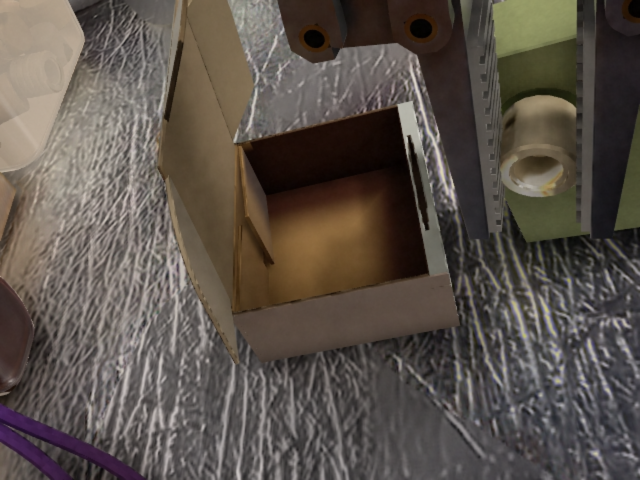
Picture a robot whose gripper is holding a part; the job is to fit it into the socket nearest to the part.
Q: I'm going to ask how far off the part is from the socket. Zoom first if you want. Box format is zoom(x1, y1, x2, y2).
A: zoom(460, 0, 640, 180)
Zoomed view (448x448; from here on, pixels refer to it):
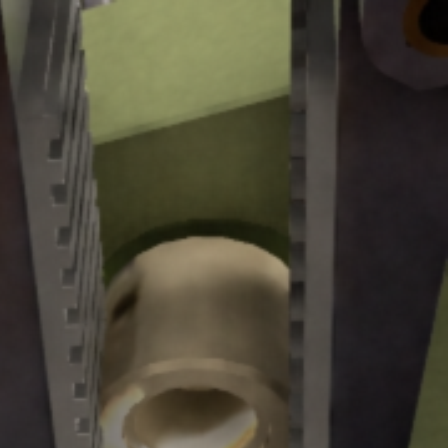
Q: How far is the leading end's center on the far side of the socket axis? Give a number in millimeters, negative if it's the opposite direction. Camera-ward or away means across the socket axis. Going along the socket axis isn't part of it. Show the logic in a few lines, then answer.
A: Leading end at [202, 302], socket at [205, 303]
Gap along the axis ≈ 5.5 mm
Pushed straight in, it lands at [203, 262]
Its miss has a component of 40.2 px toward the camera
Scale that way ≈ 7.17 px/mm
Offset = 40.2 / 7.17 = 5.6 mm
Answer: -5.6
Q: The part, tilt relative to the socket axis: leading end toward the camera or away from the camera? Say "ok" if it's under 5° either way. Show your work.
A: If it were straight, the part would be seen about 45° from end-on
It's seen about 46° from end-on
Its rear end leans 46 - 45 = 1° away from the camera, so its leading end points toward the camera
Answer: ok
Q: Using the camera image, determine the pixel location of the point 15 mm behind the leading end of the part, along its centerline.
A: [195, 419]
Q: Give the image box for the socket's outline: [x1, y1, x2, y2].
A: [89, 218, 325, 379]
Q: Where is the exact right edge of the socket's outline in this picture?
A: [326, 299]
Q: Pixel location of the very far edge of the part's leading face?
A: [201, 367]
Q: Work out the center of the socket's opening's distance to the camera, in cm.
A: 19.6 cm
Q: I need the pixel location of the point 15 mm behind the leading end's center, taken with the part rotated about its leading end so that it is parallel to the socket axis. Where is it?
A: [199, 417]
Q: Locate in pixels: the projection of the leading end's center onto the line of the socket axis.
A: [204, 342]
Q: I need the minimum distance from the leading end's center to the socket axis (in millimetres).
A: 5.6 mm
